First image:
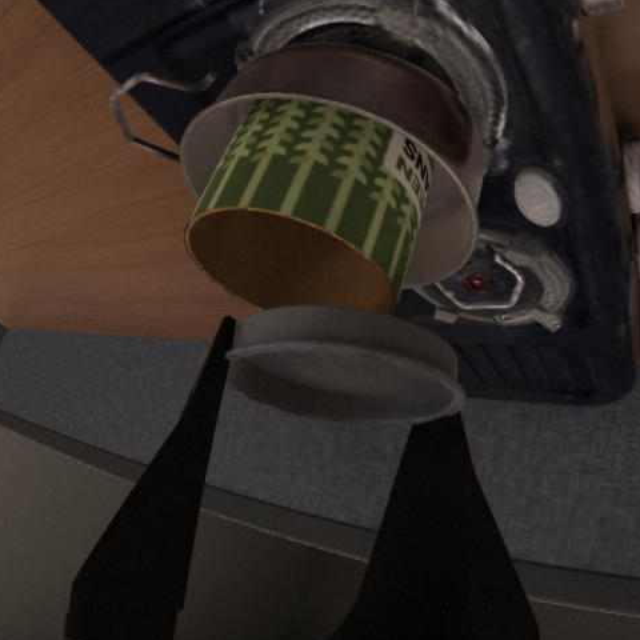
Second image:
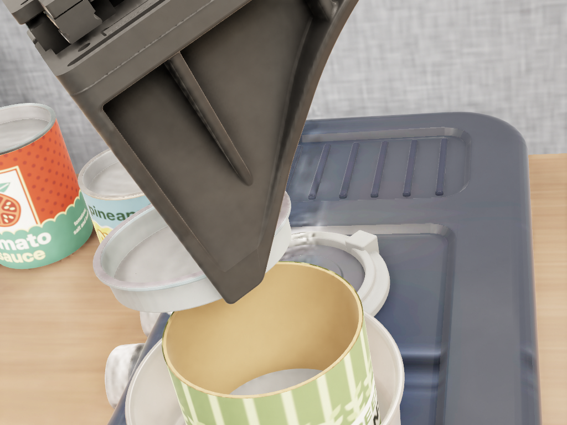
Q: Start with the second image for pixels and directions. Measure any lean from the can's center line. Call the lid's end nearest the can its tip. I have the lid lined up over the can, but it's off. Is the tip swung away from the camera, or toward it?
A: Toward the camera.
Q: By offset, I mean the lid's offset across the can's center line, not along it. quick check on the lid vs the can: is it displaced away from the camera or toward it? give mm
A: away from the camera, 18 mm
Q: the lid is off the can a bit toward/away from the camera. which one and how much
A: away, 18 mm
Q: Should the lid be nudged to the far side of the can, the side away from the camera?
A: No
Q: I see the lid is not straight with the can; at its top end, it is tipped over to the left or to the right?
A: It is tipped to the left.
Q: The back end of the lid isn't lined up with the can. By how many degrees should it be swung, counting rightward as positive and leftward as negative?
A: +5°
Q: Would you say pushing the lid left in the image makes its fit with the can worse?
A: Yes
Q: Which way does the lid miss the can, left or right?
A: left
